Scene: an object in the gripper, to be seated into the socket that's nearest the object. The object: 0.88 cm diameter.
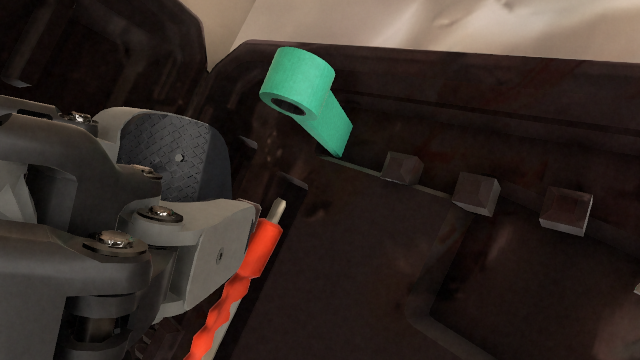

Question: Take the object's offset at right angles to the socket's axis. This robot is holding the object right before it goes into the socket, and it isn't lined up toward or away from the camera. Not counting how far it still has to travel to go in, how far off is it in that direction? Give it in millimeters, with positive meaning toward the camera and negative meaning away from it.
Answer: -2.6 mm
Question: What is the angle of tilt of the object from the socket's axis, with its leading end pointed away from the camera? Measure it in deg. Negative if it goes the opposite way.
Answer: -4.8
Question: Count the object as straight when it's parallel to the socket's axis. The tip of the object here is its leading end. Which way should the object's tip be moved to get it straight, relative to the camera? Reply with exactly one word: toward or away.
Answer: away
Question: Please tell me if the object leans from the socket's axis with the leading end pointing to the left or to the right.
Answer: Left
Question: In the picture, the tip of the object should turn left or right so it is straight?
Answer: right
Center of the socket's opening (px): (288,107)
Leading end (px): (249,201)
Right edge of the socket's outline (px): (304,113)
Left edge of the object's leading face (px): (235,197)
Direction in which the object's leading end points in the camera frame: [0.30, -0.95, 0.04]
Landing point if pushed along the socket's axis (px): (287,108)
